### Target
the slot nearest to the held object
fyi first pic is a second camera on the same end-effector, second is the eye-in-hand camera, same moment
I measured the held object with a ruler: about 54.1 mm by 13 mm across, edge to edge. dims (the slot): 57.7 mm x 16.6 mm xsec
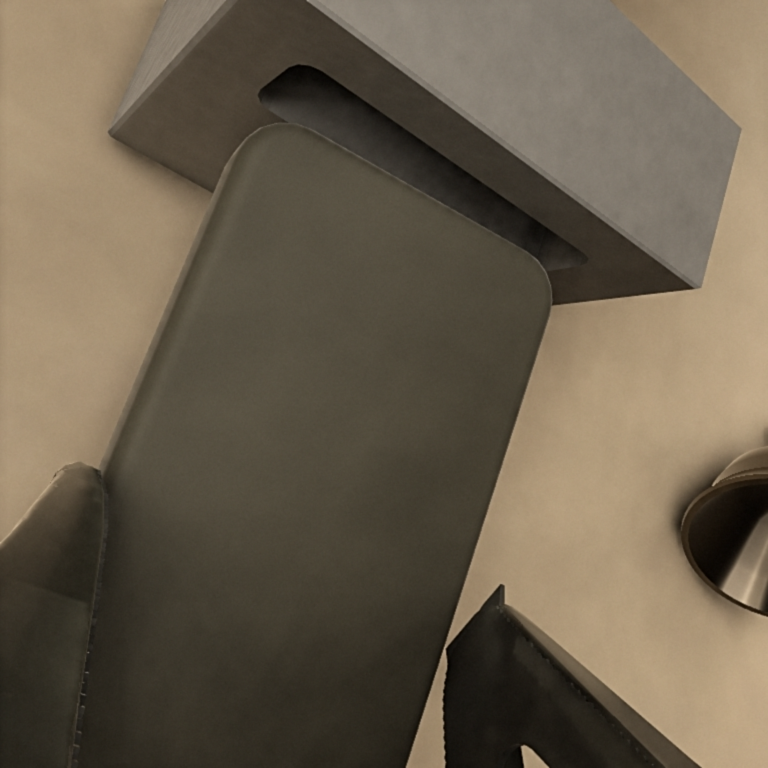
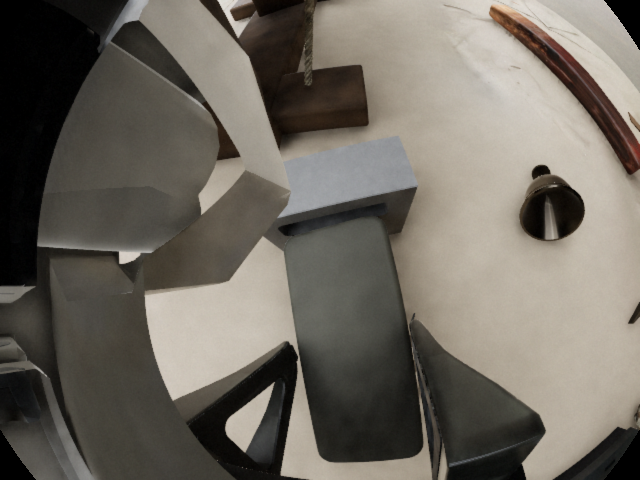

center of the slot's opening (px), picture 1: [434, 185]
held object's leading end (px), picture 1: [411, 200]
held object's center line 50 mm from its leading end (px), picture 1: [297, 512]
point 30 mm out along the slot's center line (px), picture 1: [373, 366]
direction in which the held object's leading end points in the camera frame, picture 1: [0.33, -0.93, 0.19]
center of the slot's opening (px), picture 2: [334, 220]
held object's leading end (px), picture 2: [332, 227]
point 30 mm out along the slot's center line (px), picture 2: [345, 277]
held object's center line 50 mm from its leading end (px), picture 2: [350, 325]
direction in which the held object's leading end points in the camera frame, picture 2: [-0.16, -0.94, 0.29]
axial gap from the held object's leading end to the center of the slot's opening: 3.2 mm
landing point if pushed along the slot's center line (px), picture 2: [331, 222]
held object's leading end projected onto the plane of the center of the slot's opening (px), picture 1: [418, 181]
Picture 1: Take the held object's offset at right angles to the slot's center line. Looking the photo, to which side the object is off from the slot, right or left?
Left
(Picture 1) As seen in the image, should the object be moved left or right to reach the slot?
Right
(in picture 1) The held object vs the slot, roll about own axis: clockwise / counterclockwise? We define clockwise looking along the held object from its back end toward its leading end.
counterclockwise
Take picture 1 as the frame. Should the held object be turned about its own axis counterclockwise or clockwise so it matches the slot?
clockwise
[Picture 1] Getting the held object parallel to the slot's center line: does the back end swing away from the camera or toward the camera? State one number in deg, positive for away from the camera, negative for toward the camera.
-1
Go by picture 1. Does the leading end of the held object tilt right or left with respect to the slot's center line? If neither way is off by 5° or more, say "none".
none
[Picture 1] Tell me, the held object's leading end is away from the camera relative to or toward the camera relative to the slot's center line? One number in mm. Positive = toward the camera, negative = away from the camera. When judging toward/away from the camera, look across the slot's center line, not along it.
-0.7
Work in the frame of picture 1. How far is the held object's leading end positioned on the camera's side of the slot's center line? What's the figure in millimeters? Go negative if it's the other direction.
-0.7
